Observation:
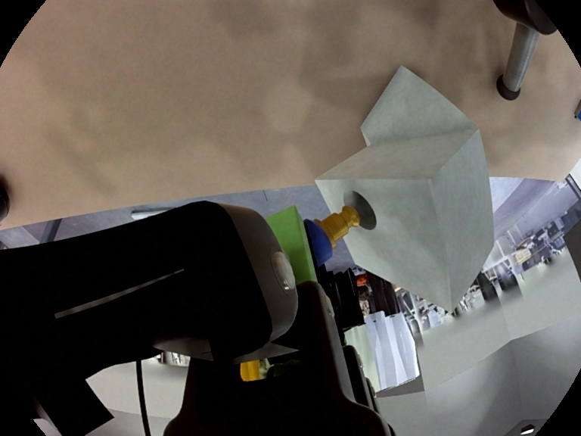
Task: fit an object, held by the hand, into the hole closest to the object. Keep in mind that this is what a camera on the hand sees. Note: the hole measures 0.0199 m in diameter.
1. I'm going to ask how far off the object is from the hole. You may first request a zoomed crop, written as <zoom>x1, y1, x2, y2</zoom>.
<zoom>280, 140, 410, 270</zoom>
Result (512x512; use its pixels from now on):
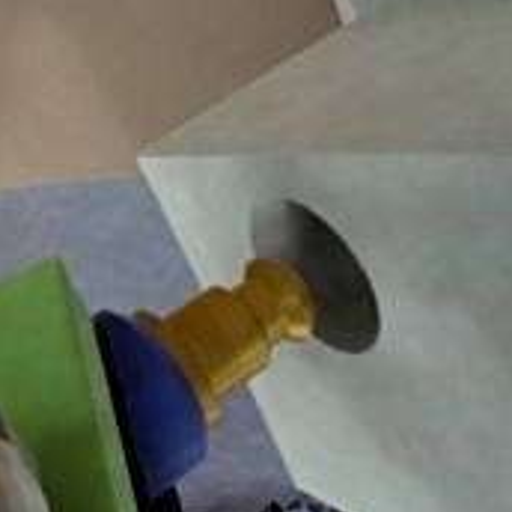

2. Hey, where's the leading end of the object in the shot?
(291, 290)

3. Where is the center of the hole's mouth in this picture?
(312, 277)

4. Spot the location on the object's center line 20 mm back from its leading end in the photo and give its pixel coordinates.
(136, 397)

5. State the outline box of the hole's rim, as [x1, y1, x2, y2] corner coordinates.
[249, 196, 380, 353]

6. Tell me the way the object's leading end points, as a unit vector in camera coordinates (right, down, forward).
[0.83, -0.52, 0.21]

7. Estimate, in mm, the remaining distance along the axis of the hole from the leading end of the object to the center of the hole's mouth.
4.0 mm

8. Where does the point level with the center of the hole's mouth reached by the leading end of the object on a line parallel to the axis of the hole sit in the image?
(318, 270)

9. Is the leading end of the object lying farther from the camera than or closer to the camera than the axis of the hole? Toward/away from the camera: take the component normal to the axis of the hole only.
closer

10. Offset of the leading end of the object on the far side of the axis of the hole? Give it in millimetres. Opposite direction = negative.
-2.1

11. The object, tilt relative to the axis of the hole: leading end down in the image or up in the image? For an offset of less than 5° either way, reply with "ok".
ok

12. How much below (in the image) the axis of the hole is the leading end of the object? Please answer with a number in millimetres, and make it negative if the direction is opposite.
-0.2
